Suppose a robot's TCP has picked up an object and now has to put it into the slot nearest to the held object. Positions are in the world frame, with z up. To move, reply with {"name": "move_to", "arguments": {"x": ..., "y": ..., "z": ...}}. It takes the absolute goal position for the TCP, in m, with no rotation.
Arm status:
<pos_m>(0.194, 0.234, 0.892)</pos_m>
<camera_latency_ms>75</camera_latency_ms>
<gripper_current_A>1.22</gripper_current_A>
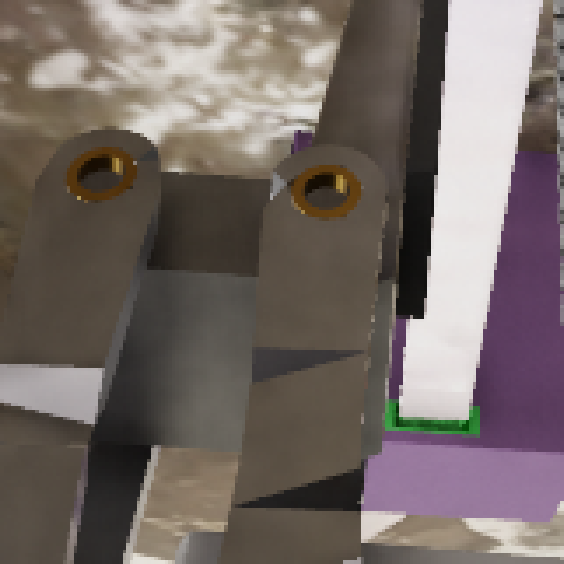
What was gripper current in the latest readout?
1.22 A

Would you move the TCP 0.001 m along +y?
{"name": "move_to", "arguments": {"x": 0.194, "y": 0.235, "z": 0.892}}
